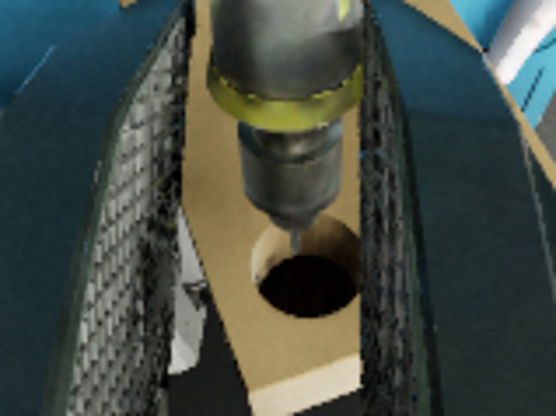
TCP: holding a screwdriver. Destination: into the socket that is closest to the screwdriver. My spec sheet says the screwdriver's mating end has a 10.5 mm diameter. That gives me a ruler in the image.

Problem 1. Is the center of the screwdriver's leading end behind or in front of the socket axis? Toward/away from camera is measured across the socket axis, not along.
in front

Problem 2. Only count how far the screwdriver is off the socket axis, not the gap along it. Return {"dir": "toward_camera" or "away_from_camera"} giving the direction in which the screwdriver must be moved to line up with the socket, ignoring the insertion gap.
{"dir": "away_from_camera"}

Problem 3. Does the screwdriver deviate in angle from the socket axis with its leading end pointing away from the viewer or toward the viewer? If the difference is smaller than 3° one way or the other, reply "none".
toward

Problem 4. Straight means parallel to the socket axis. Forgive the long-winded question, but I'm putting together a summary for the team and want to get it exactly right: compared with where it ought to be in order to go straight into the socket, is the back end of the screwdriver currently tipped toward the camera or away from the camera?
Away

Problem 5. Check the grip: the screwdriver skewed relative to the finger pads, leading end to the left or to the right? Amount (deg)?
right, 3.2°

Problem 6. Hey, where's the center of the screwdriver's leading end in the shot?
[295, 252]

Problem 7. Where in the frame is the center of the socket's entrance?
[308, 263]

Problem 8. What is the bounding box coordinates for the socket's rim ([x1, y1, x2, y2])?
[250, 211, 367, 318]

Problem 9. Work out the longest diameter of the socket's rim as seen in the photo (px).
116 px

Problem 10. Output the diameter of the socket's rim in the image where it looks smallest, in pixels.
106 px

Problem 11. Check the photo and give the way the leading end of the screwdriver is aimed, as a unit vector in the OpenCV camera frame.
[-0.01, 0.77, 0.64]

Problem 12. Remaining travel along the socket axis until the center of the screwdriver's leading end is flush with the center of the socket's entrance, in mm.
10 mm

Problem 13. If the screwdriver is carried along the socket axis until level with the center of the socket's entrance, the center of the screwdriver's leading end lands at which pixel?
[296, 283]

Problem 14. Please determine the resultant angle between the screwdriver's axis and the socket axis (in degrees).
13.2°

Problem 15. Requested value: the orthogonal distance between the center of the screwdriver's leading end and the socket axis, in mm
3 mm
